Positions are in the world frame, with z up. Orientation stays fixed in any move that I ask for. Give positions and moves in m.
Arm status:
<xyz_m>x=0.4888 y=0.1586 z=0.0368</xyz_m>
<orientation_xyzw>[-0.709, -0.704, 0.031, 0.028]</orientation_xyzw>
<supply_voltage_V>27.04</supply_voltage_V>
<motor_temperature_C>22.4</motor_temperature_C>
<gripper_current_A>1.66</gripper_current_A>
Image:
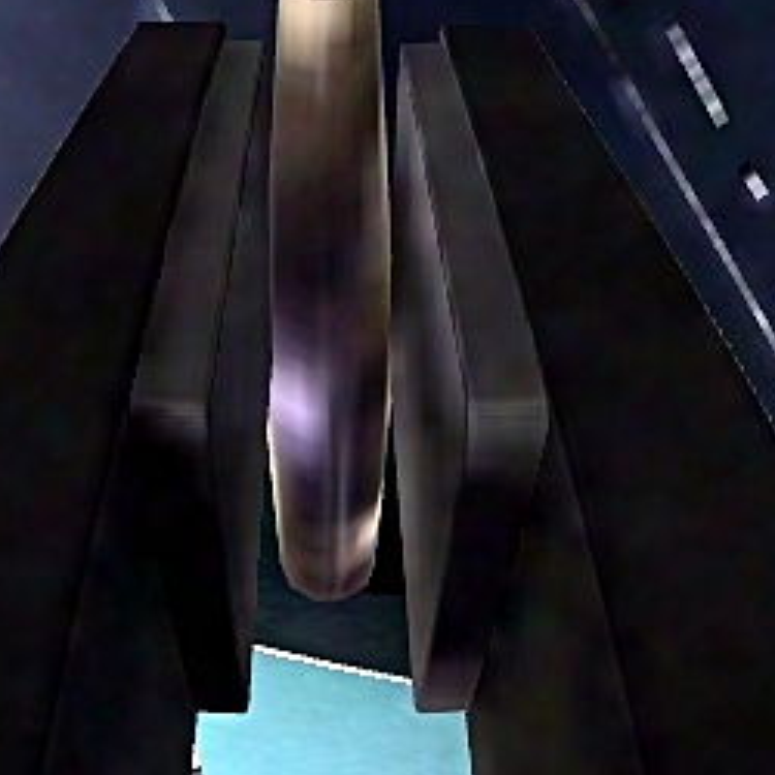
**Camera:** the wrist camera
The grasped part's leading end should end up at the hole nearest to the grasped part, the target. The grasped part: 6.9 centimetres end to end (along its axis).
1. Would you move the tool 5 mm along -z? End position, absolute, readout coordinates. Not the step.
x=0.4888 y=0.1586 z=0.0318

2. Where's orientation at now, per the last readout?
[-0.709, -0.704, 0.031, 0.028]
